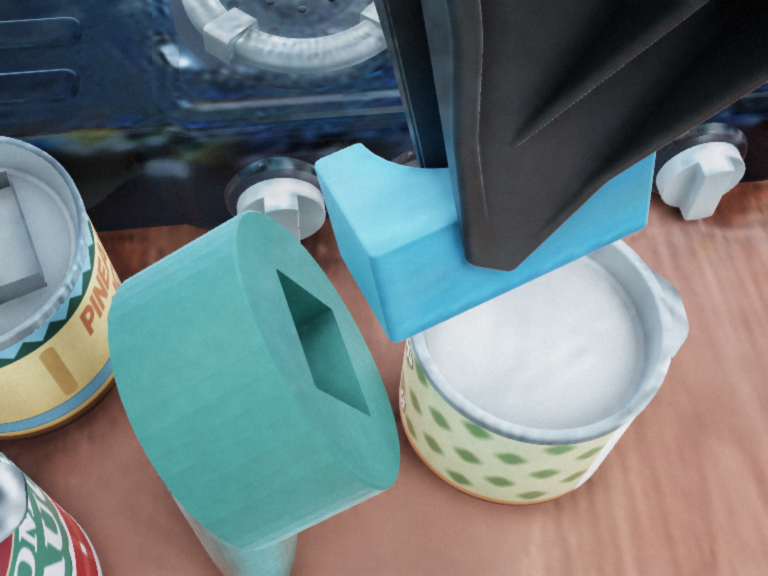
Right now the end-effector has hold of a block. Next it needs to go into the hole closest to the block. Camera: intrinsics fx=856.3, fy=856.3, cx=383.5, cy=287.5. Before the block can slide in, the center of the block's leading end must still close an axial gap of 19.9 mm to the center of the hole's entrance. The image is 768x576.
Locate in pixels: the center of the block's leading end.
[352, 255]
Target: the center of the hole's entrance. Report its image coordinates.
[324, 344]
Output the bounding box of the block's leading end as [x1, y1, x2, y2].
[310, 161, 392, 346]
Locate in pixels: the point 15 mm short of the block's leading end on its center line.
[417, 225]
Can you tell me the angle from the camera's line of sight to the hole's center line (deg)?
73.2°
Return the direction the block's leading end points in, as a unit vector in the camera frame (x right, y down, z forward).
[-0.90, 0.41, -0.15]
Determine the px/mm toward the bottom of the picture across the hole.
4.3
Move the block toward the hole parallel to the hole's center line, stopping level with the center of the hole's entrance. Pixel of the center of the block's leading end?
[271, 299]
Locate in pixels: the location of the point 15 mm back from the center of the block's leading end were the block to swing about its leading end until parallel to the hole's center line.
[415, 219]
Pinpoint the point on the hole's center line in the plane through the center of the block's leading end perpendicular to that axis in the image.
[399, 305]
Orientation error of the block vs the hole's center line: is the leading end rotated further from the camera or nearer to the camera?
Nearer
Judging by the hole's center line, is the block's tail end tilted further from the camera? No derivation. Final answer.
Yes
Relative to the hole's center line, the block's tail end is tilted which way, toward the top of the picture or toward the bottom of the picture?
Down
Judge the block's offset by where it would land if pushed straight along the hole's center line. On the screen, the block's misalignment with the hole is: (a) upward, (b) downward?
(a) upward
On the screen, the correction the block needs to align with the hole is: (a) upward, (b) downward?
(b) downward
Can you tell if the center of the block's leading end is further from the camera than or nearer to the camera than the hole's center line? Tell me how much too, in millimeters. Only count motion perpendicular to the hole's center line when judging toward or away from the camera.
Nearer, 18.7 mm
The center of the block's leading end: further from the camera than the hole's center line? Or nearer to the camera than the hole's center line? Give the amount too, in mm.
Nearer, 18.7 mm
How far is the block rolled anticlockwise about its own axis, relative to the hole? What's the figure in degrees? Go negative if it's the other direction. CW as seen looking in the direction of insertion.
-9.7
